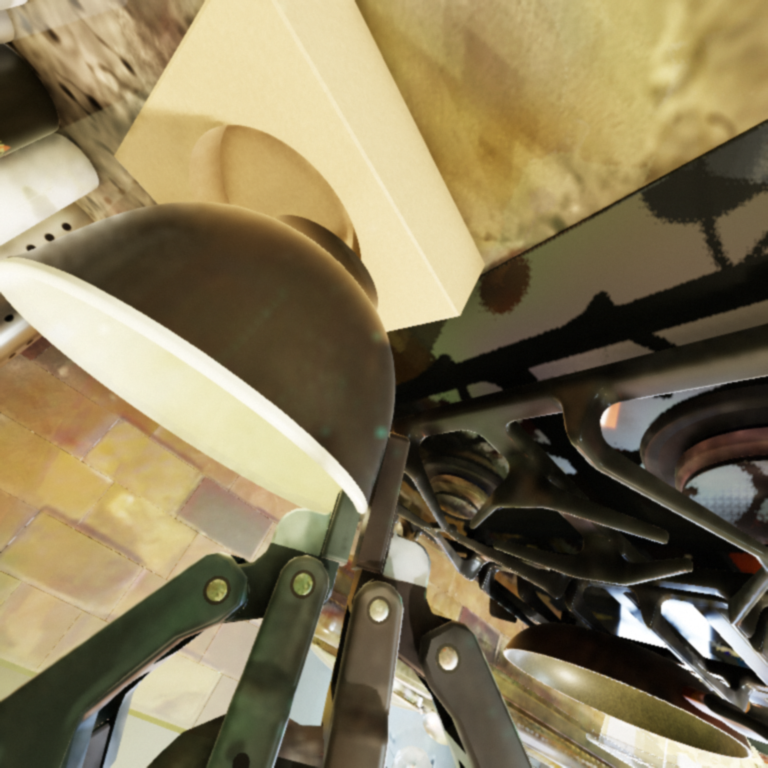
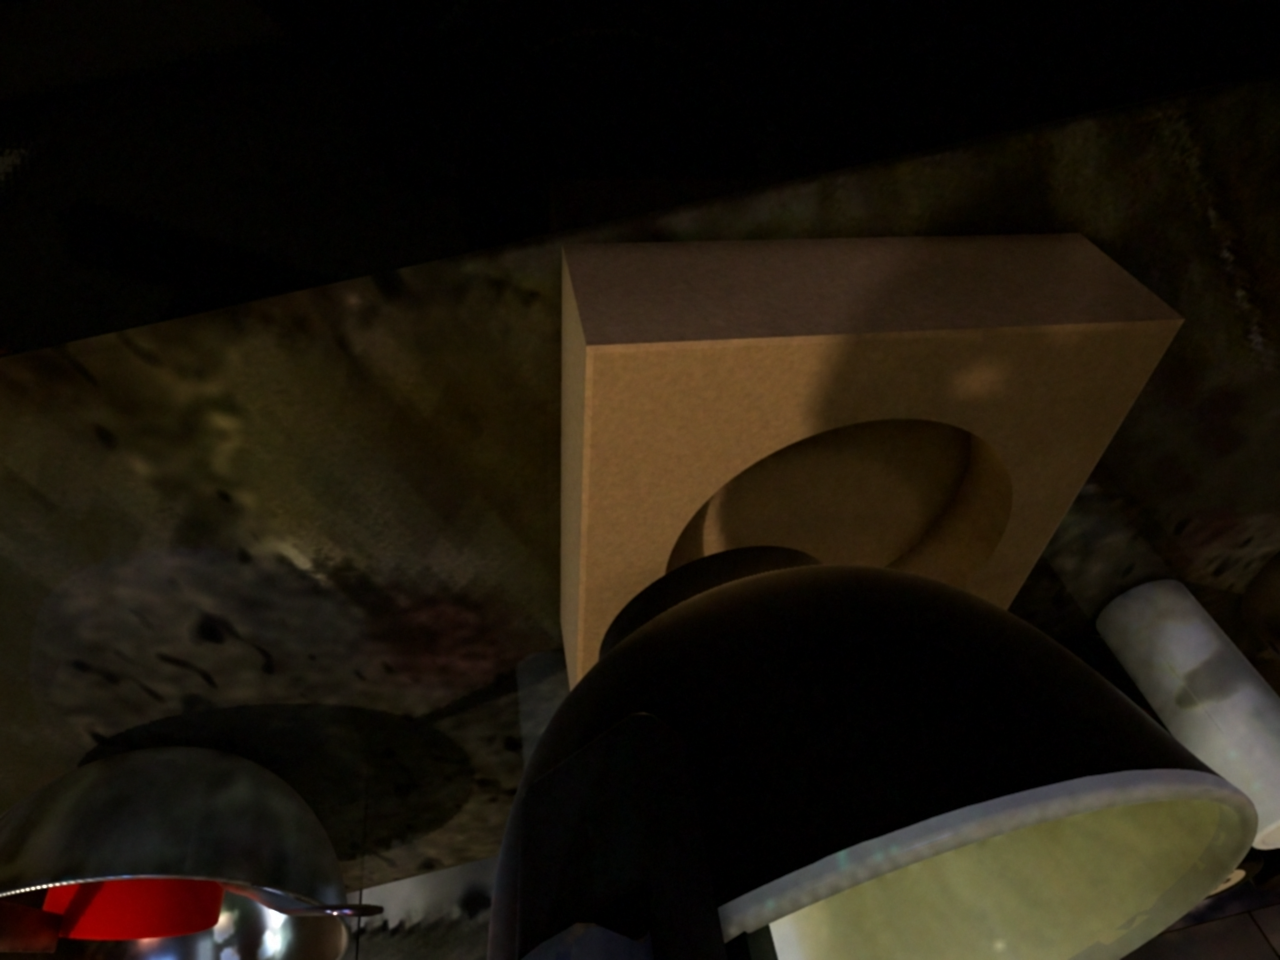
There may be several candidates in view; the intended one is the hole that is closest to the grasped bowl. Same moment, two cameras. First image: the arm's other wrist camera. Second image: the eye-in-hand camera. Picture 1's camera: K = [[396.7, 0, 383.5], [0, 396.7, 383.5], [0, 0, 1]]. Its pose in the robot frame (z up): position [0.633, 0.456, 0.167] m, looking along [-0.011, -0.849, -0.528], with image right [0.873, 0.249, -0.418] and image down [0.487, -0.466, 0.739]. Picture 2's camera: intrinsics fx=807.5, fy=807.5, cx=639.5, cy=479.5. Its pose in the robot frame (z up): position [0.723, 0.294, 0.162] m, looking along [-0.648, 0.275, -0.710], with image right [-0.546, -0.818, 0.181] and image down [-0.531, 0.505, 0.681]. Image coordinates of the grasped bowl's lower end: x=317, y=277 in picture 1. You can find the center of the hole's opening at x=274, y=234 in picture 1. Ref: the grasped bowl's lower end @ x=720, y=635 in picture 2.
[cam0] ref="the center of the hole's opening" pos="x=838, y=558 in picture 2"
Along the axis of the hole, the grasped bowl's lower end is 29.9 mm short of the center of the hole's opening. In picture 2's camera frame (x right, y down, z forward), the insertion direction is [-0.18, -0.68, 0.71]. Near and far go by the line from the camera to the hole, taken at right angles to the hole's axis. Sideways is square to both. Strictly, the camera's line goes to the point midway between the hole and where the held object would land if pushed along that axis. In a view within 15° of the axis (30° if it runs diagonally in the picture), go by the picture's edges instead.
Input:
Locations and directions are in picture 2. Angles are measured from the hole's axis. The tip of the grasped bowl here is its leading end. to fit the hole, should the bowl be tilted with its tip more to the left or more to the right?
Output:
right

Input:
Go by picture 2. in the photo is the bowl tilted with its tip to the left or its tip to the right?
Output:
left

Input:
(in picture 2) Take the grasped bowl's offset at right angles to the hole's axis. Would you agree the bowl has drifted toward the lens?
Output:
Yes

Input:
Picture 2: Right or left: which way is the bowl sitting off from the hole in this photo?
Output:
left
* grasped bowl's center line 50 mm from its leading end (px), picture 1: x=234, y=378
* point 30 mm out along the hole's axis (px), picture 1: x=235, y=272
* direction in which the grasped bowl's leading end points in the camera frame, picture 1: [0.46, -0.76, 0.45]
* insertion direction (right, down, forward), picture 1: [0.42, -0.74, 0.53]
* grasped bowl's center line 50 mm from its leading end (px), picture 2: x=826, y=882
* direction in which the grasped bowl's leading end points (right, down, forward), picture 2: [-0.27, -0.65, 0.72]
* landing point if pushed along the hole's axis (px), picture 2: x=687, y=529
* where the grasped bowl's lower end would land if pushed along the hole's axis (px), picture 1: x=354, y=234

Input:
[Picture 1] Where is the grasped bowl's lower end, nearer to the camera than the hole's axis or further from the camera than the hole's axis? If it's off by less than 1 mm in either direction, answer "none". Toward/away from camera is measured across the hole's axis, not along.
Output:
nearer

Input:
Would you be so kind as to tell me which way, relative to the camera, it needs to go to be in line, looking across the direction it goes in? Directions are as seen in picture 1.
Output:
Away from the camera
